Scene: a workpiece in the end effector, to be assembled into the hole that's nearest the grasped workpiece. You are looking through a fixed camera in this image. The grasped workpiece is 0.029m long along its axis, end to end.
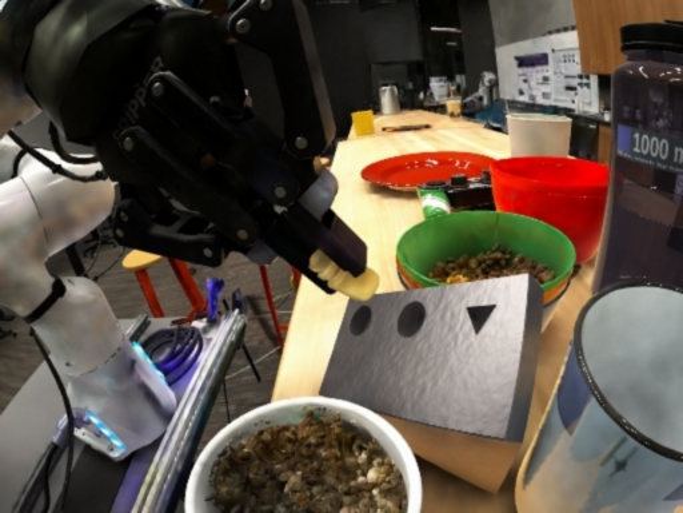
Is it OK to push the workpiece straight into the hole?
Not yet. Swing the workpiece's tail end 3 degrees toward the top of the picture and 2 degrees to the near side, pivoting on its leading end. Shift the workpiece 3.0 mm toward the bottom of the picture and 8.1 mm to the near side. Then push it straight in.
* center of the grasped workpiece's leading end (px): (370, 287)
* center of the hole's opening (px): (410, 319)
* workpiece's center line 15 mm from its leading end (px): (342, 272)
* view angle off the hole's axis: 46 degrees
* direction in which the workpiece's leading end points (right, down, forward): [0.79, 0.44, 0.43]
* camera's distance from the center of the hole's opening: 14.7 cm
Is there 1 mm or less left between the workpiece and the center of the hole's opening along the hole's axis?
no
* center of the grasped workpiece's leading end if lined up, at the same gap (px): (376, 299)
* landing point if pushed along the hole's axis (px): (403, 307)
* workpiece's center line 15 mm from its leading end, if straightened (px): (343, 271)
